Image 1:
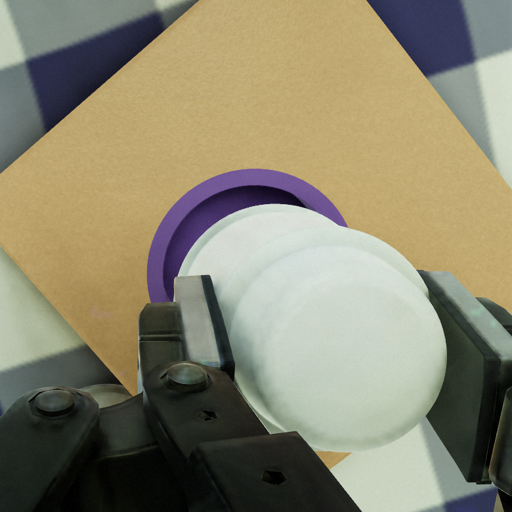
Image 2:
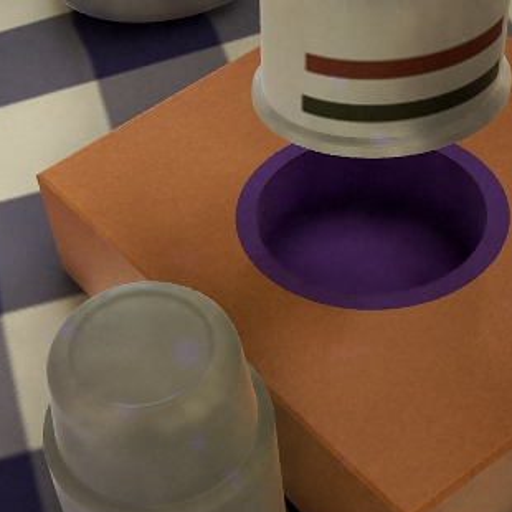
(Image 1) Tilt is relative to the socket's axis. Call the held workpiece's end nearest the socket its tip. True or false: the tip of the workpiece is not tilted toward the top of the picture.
True
